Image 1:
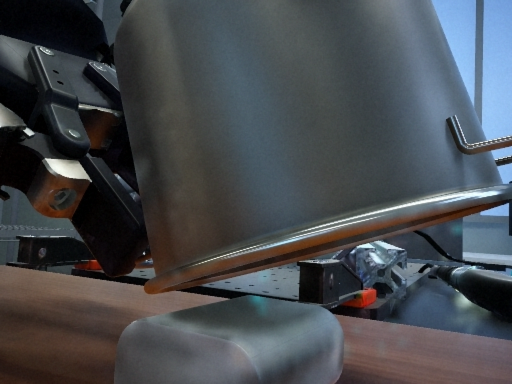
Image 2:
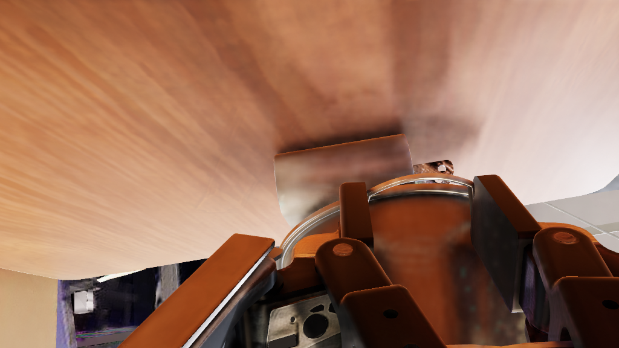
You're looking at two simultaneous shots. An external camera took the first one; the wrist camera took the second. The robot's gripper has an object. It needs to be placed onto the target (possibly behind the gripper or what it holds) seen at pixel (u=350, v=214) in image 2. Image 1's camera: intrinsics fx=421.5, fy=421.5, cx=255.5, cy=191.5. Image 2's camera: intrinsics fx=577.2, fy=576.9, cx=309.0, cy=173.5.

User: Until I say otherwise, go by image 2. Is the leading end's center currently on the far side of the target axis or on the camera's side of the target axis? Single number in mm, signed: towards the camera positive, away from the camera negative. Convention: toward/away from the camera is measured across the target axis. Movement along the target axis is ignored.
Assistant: -15.4

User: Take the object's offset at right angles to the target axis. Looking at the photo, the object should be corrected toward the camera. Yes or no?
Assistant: Yes

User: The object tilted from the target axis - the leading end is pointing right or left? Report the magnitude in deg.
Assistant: 2° right

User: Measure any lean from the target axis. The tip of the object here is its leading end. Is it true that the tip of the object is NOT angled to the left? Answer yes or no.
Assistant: yes

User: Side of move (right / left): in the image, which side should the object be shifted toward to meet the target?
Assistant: Left

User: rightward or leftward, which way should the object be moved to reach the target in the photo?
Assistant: leftward

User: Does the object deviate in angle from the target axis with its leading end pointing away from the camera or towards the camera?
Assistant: Away

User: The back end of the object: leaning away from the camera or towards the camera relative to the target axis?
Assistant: Towards
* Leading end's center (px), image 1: [324, 251]
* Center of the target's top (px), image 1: [242, 311]
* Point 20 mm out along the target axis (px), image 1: [246, 233]
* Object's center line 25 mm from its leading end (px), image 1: [300, 166]
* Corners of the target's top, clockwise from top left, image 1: [129, 316], [242, 293], [331, 307], [241, 342]
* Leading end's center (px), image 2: [401, 257]
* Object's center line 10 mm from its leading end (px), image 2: [405, 281]
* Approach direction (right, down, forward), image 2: [-0.13, -0.94, 0.32]
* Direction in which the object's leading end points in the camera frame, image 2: [-0.04, -0.80, 0.60]
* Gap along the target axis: 16.0 mm
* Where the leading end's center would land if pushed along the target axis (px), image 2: [394, 216]
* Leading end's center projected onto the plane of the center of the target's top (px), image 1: [321, 310]

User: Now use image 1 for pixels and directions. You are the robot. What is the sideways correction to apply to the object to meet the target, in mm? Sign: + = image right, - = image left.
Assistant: -20.8 mm

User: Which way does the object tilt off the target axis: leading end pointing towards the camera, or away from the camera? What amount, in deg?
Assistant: 6° towards

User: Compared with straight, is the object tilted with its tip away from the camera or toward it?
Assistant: It's tilted with its tip toward the camera.

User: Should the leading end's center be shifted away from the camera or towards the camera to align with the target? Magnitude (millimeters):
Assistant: 8.5 mm towards
